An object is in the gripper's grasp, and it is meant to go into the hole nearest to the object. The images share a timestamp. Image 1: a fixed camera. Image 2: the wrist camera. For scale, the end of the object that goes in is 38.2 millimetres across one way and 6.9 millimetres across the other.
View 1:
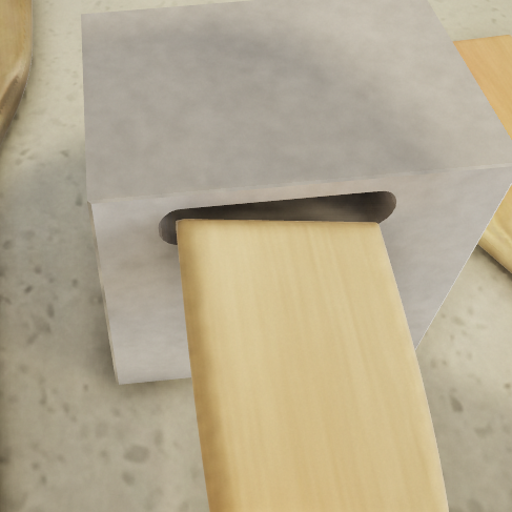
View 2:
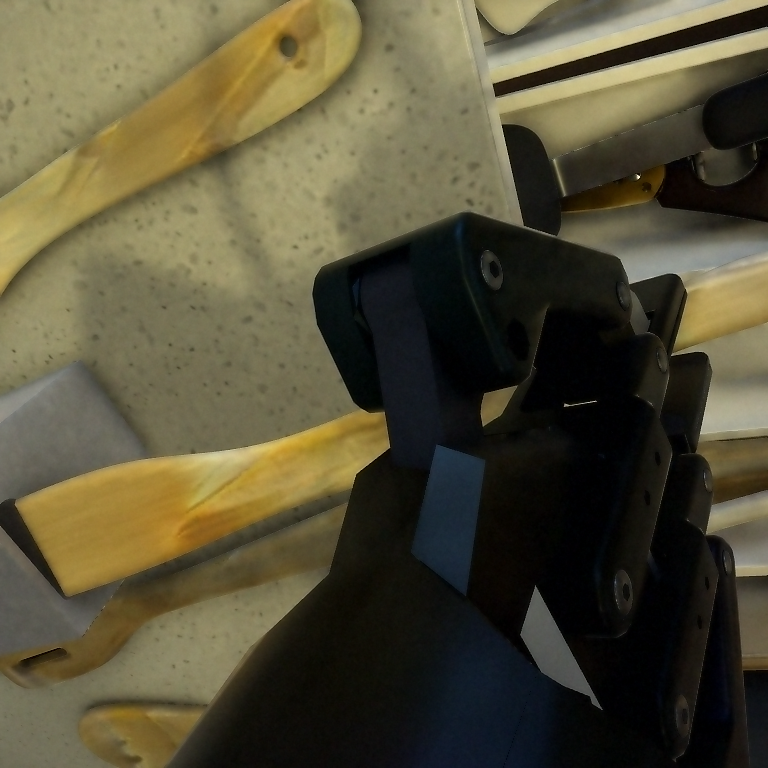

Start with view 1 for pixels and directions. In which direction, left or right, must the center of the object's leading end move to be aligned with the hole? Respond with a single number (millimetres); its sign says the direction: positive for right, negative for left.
0
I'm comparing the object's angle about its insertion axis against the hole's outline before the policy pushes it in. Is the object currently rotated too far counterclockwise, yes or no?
No.
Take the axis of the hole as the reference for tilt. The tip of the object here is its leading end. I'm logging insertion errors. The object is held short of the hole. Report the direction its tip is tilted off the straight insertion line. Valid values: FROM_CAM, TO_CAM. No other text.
TO_CAM
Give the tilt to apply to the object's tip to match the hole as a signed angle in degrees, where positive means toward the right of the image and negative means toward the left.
-2°
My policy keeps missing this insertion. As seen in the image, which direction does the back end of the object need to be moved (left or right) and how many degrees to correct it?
Right, 2 degrees
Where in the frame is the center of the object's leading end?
(279,222)
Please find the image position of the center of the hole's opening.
(277,218)
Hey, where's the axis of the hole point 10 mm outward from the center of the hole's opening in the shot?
(290,268)
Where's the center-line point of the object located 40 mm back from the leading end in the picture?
(334,476)
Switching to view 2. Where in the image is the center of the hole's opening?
(41,549)
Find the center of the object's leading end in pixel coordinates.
(42,548)
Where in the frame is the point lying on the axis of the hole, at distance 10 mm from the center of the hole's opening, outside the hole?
(61,543)
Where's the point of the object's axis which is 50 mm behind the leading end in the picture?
(161,502)
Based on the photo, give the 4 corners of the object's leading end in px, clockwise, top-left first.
(10,503), (21,497), (73,591), (64,600)
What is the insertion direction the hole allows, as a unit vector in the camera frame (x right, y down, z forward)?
[-0.87, 0.29, 0.39]
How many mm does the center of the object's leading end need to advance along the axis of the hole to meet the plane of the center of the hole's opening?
1 mm
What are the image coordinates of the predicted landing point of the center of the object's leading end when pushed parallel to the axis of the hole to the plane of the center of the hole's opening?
(41,549)
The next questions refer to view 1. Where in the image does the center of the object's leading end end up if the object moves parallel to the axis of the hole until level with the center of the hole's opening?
(278,219)
